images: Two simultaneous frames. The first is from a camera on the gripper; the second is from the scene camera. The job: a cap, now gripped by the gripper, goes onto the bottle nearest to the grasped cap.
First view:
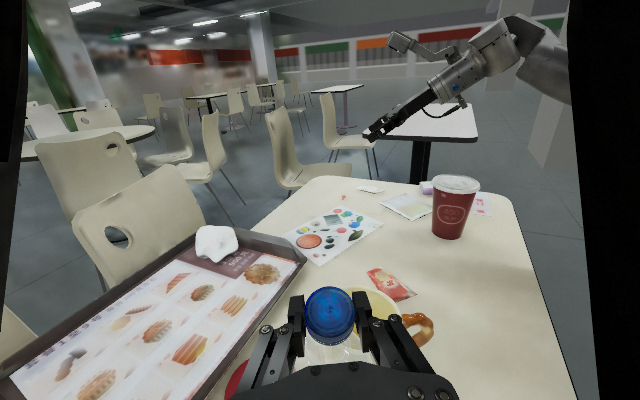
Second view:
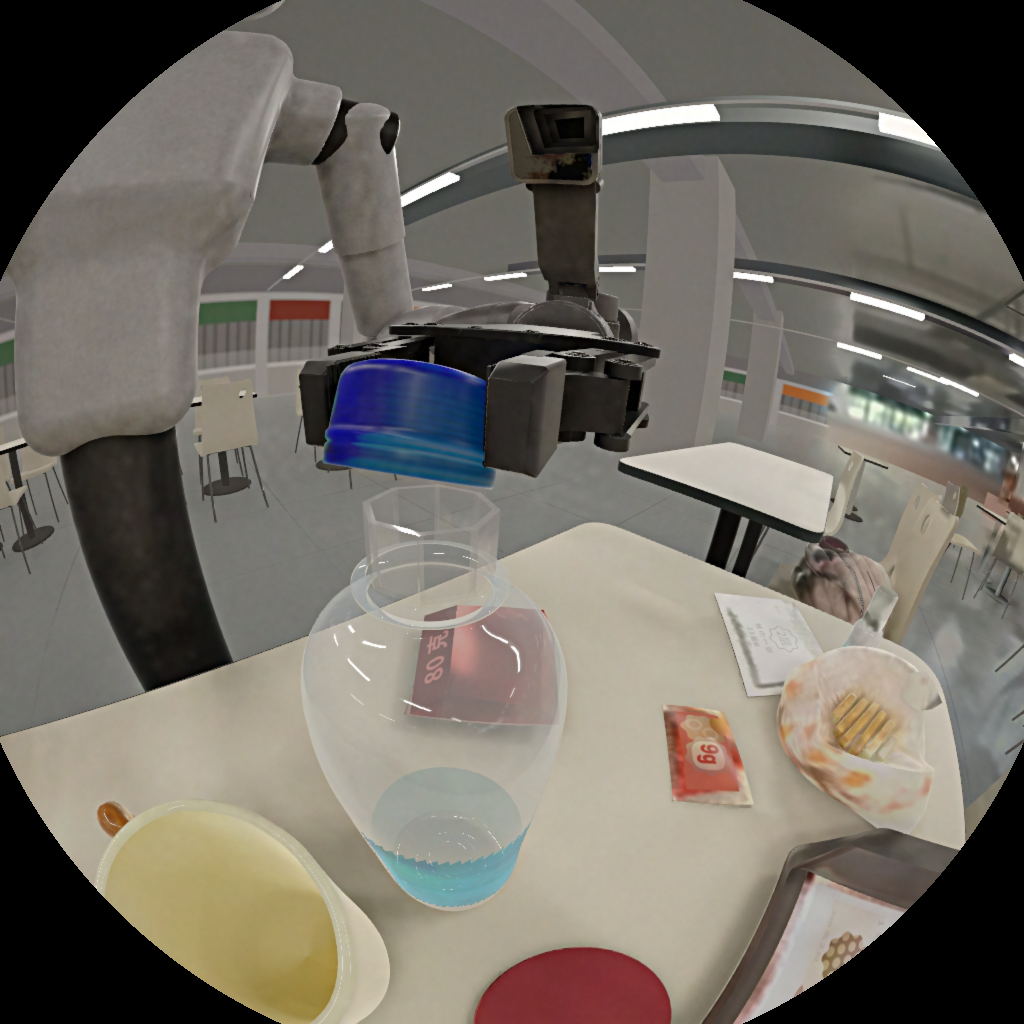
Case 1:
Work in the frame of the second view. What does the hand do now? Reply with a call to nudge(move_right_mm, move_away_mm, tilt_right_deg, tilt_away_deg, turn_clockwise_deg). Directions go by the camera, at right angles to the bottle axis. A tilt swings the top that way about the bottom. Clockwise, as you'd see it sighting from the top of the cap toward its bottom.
nudge(4.1, 0.3, -9, -17, 0)
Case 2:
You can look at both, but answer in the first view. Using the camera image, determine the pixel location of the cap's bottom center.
[329, 319]
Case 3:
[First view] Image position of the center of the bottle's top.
[325, 329]
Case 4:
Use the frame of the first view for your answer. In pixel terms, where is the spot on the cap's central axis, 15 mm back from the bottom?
[329, 310]
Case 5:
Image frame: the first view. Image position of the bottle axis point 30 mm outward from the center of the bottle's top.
[322, 295]
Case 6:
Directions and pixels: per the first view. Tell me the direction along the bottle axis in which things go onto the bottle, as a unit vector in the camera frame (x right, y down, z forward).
[0.06, 0.89, 0.45]
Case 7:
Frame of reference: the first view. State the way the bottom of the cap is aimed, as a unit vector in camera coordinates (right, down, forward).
[0.04, 0.70, 0.72]
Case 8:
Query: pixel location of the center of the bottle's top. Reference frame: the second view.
[429, 505]
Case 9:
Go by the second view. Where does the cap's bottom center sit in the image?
[407, 476]
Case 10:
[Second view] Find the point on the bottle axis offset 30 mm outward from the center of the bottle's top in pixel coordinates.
[436, 339]
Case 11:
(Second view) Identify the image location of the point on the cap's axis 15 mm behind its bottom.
[422, 394]
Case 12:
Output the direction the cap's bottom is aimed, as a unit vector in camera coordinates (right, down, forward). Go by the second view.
[-0.16, 0.99, 0.05]
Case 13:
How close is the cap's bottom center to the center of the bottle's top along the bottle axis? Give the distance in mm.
6 mm
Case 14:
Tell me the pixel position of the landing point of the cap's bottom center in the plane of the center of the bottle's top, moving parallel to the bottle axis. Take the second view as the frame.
[407, 506]
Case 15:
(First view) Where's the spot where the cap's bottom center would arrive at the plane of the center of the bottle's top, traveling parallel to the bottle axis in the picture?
[330, 325]
